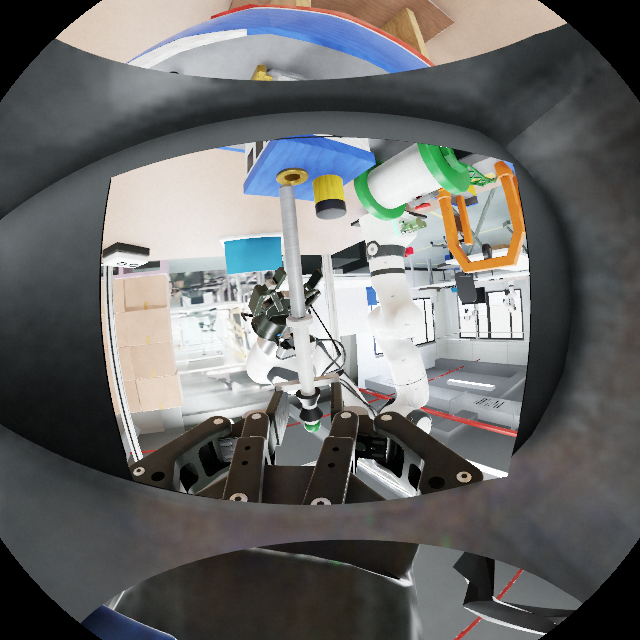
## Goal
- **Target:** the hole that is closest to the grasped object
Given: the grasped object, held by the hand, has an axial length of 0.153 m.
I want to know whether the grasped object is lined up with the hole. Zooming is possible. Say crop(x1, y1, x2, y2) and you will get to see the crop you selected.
crop(230, 160, 330, 260)
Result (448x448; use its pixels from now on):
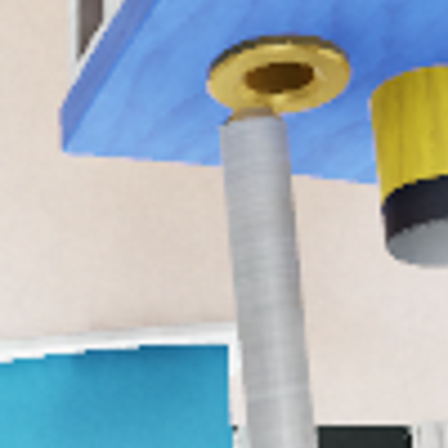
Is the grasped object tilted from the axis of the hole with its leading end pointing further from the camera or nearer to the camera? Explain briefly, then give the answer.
If it were straight, the grasped object would be seen about 62° from end-on
It's seen about 78° from end-on
Its tail end leans 78 - 62 = 16° further from the camera, so its leading end points nearer to the camera
Answer: Nearer
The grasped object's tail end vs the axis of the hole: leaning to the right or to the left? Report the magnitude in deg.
0°
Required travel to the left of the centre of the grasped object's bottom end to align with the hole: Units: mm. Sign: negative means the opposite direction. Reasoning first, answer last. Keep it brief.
Leading end at (251,111), hole at (279,83)
Gap along the axis ≈ 3.4 mm
Pushed straight in, it lands at (249,86)
Its miss has a component of 30.0 px to the left
Scale that way ≈ 8.54 px/mm
Offset = 30.0 / 8.54 = 3.5 mm
Answer: -3.5
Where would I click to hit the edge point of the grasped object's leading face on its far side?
(252,117)
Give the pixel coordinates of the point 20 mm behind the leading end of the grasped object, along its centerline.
(266,275)
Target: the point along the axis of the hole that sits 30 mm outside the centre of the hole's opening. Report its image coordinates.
(299,316)
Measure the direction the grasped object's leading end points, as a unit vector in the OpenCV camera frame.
[-0.08, -0.95, -0.30]
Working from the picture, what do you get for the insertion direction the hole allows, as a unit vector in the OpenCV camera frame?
[-0.10, -0.99, -0.03]
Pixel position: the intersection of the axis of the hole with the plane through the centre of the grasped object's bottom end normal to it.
(281,108)
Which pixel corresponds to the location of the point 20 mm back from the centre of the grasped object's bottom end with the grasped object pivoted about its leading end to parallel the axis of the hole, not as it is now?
(263,265)
